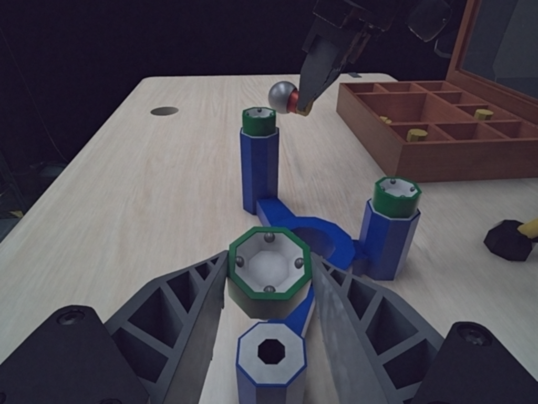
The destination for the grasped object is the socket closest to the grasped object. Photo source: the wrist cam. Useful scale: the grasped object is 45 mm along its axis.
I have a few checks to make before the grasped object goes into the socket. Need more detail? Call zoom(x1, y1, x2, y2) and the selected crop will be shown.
zoom(200, 200, 380, 380)
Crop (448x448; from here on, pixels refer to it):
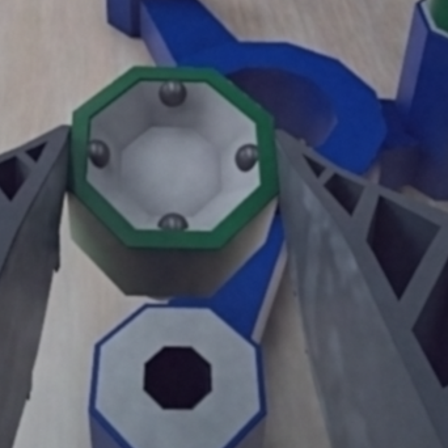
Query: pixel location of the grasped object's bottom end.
[160, 275]
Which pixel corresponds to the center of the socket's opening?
[177, 377]
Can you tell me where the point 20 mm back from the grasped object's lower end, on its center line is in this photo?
[165, 227]
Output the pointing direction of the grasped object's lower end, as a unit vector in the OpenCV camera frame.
[-0.05, 0.65, 0.76]
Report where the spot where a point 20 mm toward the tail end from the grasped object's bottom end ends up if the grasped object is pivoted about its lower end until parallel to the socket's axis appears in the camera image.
[160, 200]
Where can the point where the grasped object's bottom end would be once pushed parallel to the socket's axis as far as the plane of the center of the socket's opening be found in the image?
[161, 378]
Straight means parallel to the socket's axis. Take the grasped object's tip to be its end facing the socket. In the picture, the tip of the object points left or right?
left
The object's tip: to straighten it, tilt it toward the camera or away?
Toward, by 15°.
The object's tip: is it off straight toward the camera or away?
Away, by 15°.
